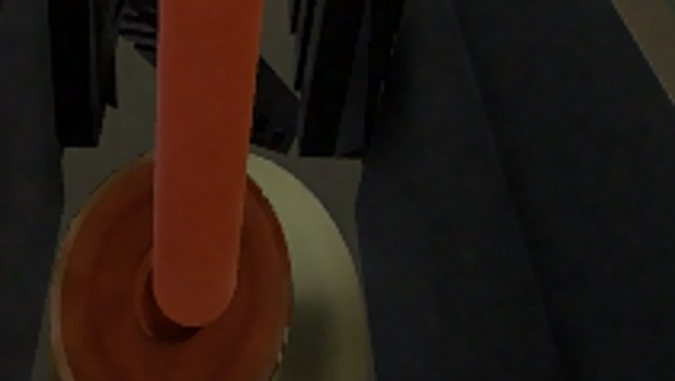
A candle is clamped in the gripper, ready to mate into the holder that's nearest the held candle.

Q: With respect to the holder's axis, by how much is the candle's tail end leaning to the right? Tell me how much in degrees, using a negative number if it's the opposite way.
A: 5.9
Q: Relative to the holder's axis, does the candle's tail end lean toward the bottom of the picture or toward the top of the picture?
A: up
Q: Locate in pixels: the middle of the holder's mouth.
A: (170, 284)
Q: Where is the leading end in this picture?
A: (194, 280)
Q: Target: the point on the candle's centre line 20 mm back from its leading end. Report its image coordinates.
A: (199, 190)
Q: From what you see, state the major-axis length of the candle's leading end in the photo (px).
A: 96 px
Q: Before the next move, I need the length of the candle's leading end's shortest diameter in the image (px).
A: 83 px
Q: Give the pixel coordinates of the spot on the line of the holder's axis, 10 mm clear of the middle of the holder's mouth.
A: (162, 273)
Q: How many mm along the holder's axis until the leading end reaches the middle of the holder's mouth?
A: Hard to tell when looking along the axis: probably 0 to 11 mm. A side view would help.
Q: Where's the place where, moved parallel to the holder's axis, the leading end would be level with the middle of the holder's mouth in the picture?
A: (197, 285)
